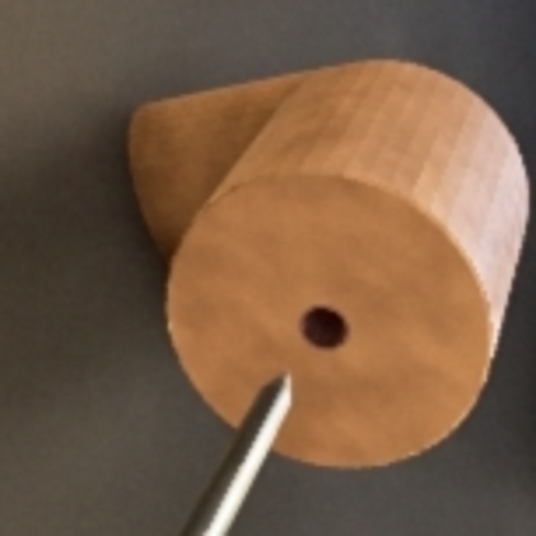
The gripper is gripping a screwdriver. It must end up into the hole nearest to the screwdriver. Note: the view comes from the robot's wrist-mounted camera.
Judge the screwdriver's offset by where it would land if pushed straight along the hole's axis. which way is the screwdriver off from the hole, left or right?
left
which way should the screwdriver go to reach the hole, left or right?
right
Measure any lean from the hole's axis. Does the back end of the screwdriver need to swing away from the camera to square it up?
Yes
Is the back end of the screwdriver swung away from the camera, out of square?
No
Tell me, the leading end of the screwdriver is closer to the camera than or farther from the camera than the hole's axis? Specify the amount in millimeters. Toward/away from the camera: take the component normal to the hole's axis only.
1 mm farther
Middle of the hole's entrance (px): (324, 328)
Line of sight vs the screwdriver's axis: 30°
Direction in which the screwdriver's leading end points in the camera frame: [0.38, -0.41, 0.83]
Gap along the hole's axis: 13 mm
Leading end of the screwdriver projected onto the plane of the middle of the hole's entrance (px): (311, 325)
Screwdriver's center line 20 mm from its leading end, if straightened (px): (237, 467)
